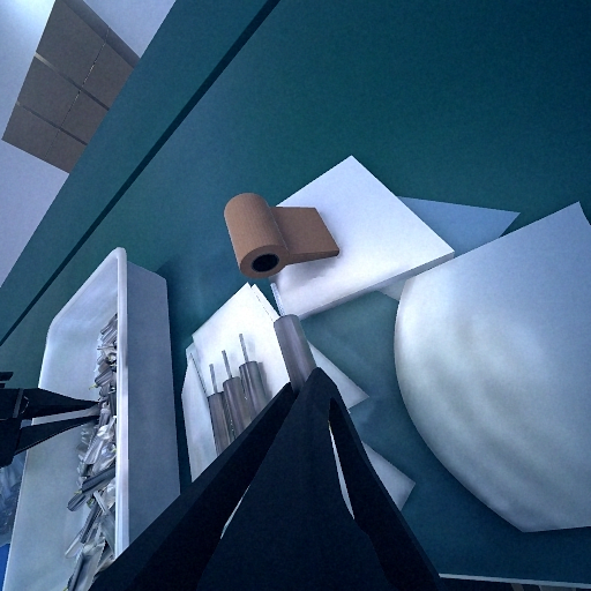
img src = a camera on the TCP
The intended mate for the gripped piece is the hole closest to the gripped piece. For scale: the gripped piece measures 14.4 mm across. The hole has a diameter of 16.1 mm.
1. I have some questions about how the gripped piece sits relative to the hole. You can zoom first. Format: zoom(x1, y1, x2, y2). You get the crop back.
zoom(180, 210, 350, 380)
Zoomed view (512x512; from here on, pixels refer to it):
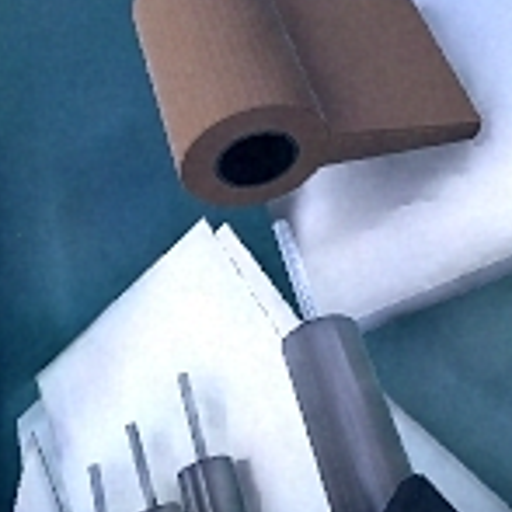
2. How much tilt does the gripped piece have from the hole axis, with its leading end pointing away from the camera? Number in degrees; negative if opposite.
5
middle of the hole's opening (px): x=257, y=160
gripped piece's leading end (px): x=280, y=223
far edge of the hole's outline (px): x=265, y=181
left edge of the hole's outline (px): x=220, y=173
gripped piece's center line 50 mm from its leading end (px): x=360, y=457
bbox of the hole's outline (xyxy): [219, 134, 294, 184]
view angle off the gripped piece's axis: 54 deg
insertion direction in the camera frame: [-0.34, -0.83, 0.44]
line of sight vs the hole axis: 53 deg
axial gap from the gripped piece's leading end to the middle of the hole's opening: 15.2 mm
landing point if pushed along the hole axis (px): x=259, y=166
